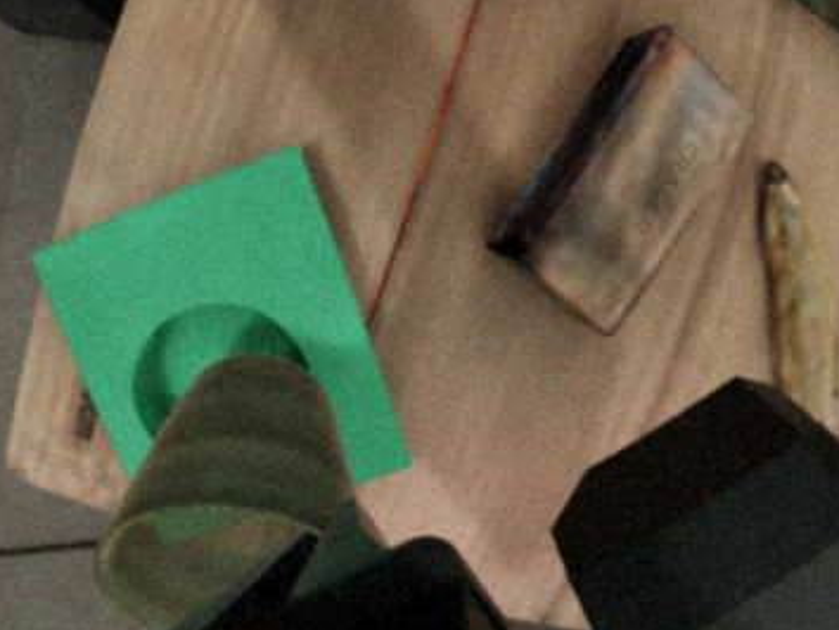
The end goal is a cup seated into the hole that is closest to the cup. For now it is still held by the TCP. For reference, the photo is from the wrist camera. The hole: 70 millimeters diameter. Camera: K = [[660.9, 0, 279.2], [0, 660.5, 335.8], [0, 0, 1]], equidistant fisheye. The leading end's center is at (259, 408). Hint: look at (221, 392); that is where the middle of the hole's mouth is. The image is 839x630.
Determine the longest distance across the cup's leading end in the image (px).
143 px
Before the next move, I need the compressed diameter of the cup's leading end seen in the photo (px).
107 px
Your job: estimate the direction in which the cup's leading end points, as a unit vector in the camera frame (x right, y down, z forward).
[0.07, -0.57, 0.82]
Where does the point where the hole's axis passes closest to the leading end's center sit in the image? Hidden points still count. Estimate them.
(218, 401)
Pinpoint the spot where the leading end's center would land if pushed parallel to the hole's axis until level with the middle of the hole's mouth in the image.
(260, 399)
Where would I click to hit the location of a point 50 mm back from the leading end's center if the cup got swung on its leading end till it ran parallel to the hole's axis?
(250, 463)
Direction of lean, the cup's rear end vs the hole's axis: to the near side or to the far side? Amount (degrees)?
far side, 22°
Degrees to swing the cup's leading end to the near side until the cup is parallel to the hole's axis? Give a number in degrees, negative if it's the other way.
-22
